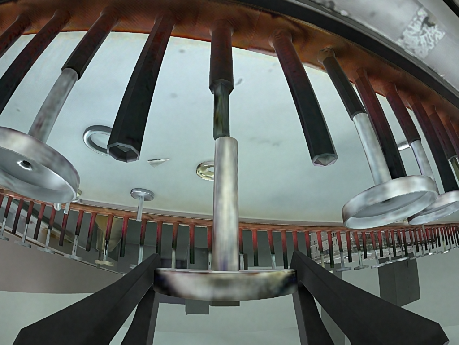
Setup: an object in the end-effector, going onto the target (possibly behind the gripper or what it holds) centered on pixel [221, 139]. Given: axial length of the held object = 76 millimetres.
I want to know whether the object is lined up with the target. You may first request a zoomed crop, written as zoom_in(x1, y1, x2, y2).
zoom_in(170, 110, 270, 210)
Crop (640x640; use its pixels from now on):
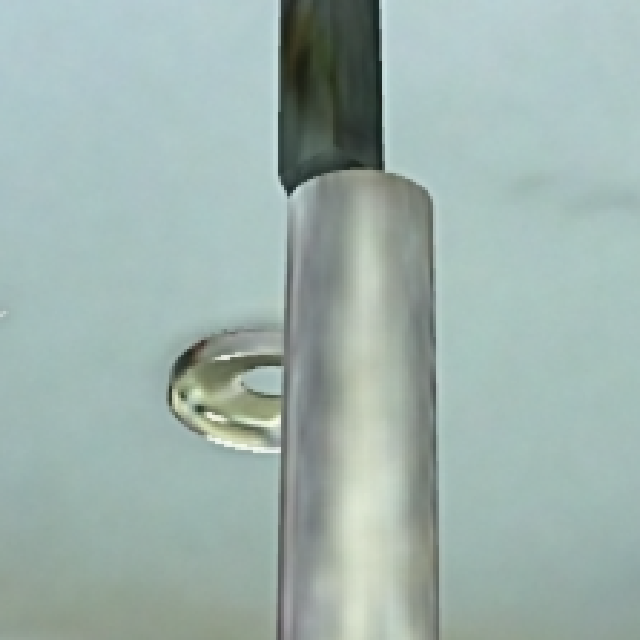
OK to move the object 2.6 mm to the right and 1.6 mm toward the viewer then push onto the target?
Not yet. That move goes the wrong way. Tilt the object's rear end 6° toward the viewer, pivoting on its leading end. Shift the object 2.6 mm to the left and 1.6 mm toward the viewer. Then slide it straight on.
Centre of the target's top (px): (330, 186)
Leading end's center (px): (360, 206)
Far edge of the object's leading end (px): (359, 241)
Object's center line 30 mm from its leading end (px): (358, 548)
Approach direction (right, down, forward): [0.01, -0.88, 0.47]
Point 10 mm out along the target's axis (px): (327, 287)
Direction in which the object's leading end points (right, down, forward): [0.00, -0.92, 0.38]
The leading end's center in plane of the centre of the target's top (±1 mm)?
Yes
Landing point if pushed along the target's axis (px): (360, 198)
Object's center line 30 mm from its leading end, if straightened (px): (355, 535)
